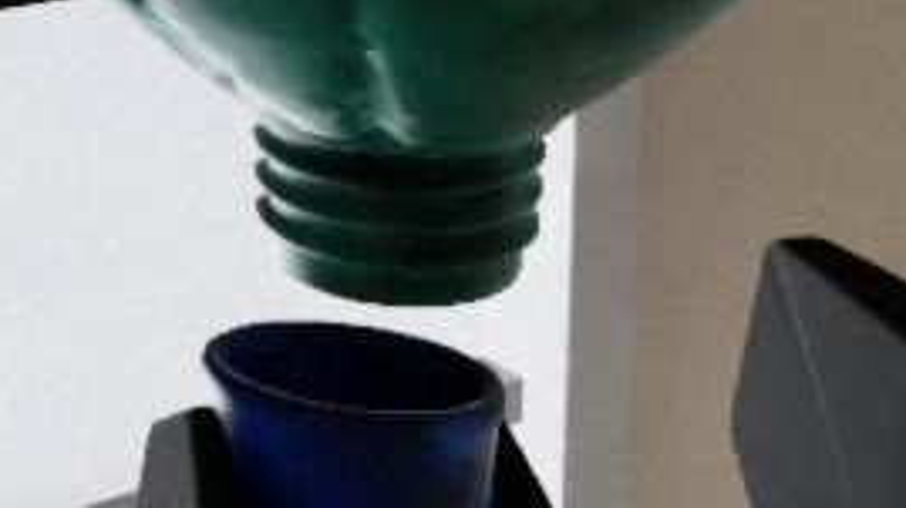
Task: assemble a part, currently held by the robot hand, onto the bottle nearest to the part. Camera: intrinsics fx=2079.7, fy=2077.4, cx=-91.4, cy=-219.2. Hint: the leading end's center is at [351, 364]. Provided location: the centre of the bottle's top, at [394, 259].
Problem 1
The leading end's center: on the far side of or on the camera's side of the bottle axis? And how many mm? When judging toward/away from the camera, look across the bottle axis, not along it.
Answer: 7.4 mm to the far side

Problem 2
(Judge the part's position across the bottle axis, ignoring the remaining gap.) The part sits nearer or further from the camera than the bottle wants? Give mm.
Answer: Further, 7.4 mm.

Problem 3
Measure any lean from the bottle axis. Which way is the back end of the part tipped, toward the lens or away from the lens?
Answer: Toward the lens

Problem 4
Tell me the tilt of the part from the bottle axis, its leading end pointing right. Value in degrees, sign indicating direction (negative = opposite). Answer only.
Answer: +3

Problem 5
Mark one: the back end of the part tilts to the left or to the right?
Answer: left
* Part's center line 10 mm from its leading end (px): [345, 449]
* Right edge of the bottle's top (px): [523, 267]
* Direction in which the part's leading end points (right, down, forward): [0.07, -1.00, -0.04]
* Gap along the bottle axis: 16.1 mm
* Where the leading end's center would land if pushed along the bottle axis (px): [354, 232]
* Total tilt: 8°
